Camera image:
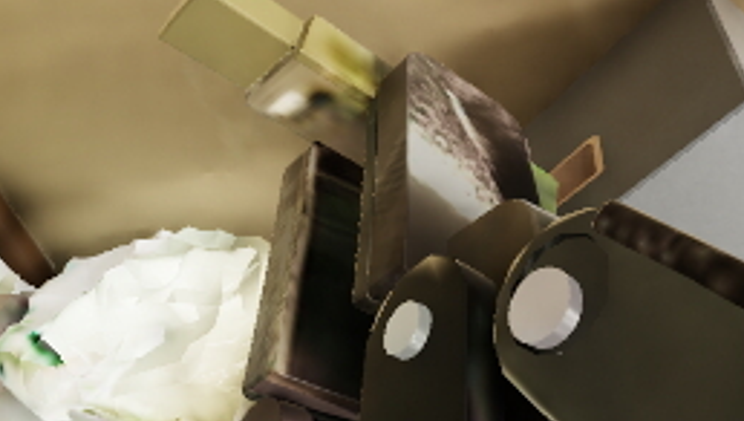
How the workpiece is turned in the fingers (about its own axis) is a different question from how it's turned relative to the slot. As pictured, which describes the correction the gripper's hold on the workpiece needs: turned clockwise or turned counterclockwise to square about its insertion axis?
It needs to be turned counterclockwise.
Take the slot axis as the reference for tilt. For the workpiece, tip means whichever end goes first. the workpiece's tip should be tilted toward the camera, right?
yes
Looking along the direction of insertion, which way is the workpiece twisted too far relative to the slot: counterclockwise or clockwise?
clockwise
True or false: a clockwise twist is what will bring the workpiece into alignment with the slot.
False
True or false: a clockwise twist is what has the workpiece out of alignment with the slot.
True
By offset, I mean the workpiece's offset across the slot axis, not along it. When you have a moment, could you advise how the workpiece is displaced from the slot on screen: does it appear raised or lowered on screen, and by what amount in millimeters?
Lowered, 7 mm
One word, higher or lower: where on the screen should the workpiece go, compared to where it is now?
higher
